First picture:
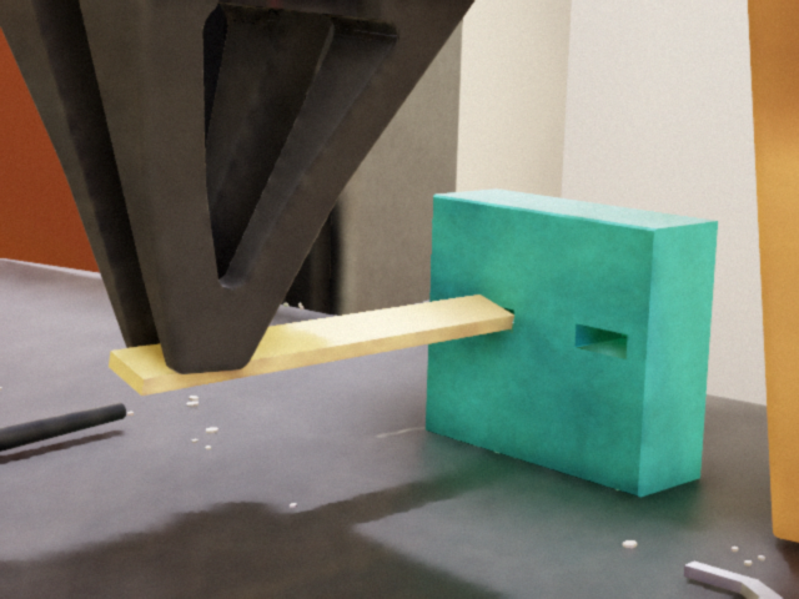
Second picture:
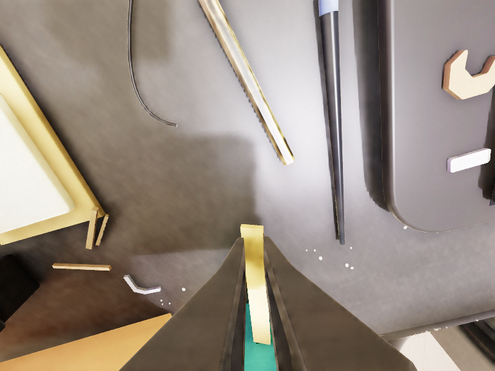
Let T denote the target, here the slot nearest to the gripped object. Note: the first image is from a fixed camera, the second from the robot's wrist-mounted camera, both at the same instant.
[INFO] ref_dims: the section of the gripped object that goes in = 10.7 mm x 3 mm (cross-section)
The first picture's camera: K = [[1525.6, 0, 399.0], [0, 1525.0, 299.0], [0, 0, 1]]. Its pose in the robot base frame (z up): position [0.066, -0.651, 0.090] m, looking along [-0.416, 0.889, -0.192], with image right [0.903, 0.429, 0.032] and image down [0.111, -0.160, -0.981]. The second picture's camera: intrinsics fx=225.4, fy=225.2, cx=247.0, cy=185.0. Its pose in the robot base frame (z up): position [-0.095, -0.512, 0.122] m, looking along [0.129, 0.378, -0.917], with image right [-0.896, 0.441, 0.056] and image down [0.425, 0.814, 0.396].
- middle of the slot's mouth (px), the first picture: (490, 316)
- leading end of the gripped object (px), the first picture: (496, 311)
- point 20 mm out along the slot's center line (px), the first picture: (420, 328)
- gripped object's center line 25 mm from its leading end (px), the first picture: (405, 326)
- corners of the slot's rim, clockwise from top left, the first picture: (469, 300), (514, 310), (513, 333), (468, 322)
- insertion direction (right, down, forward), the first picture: [0.72, -0.11, 0.68]
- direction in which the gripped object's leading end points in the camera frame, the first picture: [0.73, -0.11, 0.67]
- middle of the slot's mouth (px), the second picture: (265, 339)
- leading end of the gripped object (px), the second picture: (262, 341)
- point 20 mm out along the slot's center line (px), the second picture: (263, 318)
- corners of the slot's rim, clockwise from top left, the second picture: (255, 336), (274, 334), (275, 341), (255, 344)
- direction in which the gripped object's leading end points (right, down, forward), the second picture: [0.08, 0.91, 0.40]
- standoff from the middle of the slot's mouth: 0.6 mm
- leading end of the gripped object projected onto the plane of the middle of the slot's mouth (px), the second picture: (262, 341)
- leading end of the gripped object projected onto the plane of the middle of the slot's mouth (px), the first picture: (498, 310)
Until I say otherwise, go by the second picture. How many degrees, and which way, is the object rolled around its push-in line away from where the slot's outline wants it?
13.7° clockwise.
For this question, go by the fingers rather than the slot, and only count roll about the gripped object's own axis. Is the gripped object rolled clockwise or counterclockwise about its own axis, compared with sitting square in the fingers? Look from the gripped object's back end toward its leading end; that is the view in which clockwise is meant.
clockwise
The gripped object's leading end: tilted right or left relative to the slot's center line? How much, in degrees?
left, 0.8 degrees
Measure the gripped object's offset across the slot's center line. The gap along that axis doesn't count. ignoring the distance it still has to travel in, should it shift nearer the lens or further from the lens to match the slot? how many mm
further from the lens, 1.5 mm
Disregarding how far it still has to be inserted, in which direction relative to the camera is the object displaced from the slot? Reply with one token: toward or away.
toward
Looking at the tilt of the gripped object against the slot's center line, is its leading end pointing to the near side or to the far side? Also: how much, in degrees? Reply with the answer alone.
0.0 degrees
